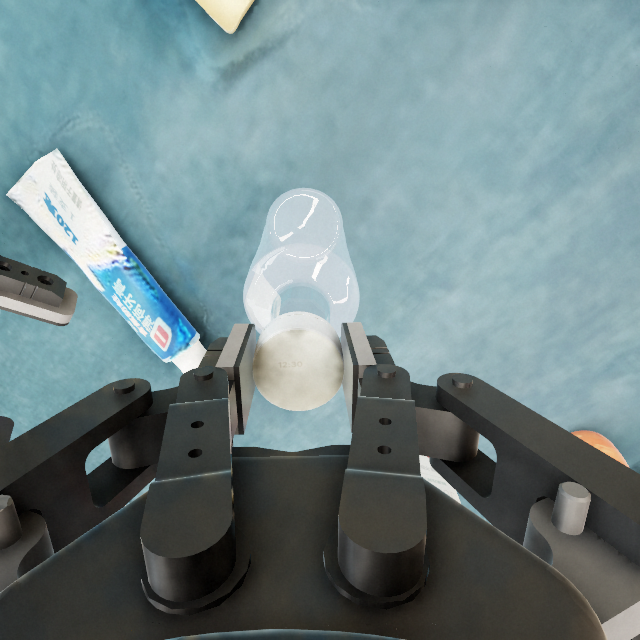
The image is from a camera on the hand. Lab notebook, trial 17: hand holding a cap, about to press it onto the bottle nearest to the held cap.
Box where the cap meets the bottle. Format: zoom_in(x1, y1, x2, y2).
zoom_in(240, 250, 400, 410)
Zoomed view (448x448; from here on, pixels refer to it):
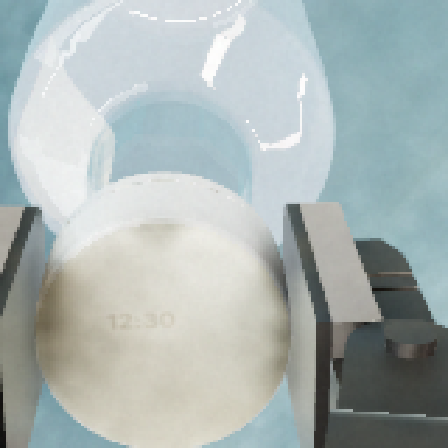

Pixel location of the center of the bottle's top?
(168, 211)

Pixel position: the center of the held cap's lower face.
(165, 282)

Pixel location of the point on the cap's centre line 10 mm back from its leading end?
(164, 315)

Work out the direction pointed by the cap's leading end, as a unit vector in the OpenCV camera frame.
[-0.03, -0.35, 0.94]

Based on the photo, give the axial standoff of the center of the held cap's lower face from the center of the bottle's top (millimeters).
21.5

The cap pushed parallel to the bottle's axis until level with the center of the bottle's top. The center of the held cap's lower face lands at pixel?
(169, 209)

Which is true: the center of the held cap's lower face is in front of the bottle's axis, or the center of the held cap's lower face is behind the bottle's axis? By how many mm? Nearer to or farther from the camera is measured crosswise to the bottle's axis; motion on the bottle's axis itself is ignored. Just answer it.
0.3 mm in front

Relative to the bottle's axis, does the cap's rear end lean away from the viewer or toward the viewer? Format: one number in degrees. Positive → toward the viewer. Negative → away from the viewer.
+5

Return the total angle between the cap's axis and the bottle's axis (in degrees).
6
